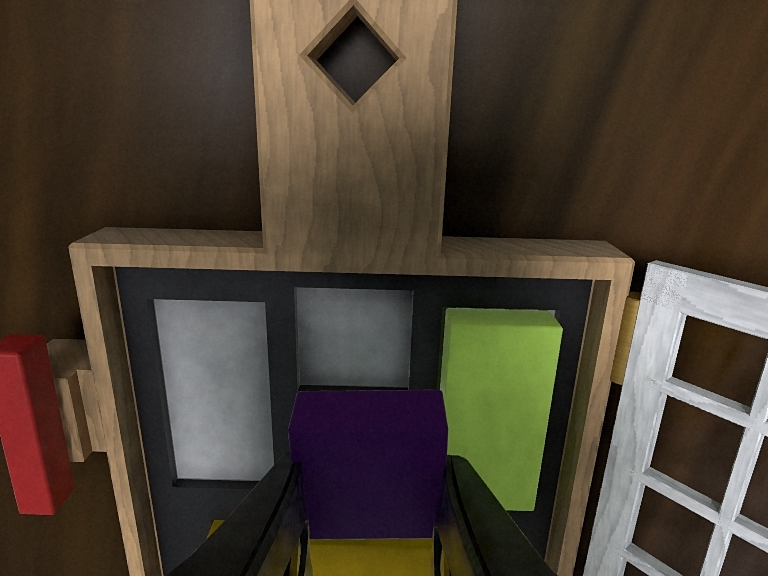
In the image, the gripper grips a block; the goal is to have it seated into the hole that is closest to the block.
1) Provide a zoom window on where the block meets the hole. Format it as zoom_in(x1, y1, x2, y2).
zoom_in(220, 230, 550, 560)
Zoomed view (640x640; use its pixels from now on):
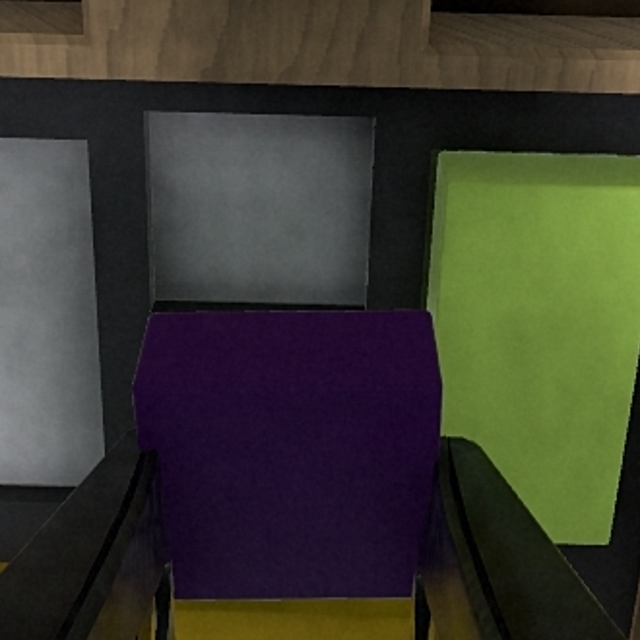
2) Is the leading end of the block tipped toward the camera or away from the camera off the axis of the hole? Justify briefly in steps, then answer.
Leading end at (293, 416)
10 mm back along its center line: (290, 492)
If it were straight, that would be at (290, 483)
The difference has a component of 9.1 px away from the camera
At about 8.75 px/mm, that's 9.1 / 8.75 = 1.0 mm
Its rear end leans asin(1.0 / 10) = 6° that way, so its leading end points toward the camera
So: Toward
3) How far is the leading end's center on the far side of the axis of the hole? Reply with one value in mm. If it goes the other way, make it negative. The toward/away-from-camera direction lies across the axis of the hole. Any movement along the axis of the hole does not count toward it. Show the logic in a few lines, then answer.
Leading end at (293, 416), hole at (258, 219)
Gap along the axis ≈ 35.2 mm
Pushed straight in, it lands at (301, 252)
Its miss has a component of 29.6 px away from the camera
Scale that way ≈ 6.72 px/mm
Offset = 29.6 / 6.72 = 4.4 mm
So: +4.4
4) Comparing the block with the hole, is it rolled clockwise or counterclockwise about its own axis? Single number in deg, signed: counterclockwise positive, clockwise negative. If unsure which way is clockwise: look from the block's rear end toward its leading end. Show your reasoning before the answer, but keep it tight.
Across its leading end, its midline runs from (160, 417) to (427, 415)
Matched to the hole, that would run from (159, 413) to (426, 419)
So it's rolled about 2° counterclockwise
So: +2
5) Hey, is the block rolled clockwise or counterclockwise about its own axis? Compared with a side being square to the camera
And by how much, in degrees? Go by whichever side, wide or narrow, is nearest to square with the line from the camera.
3° counterclockwise
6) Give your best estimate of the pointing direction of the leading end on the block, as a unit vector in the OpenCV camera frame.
[0.00, -0.44, 0.90]
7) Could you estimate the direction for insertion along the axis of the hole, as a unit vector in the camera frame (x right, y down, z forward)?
[0.01, -0.34, 0.94]
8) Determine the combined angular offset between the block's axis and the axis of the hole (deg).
6
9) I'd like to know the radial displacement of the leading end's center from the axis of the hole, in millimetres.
7.5
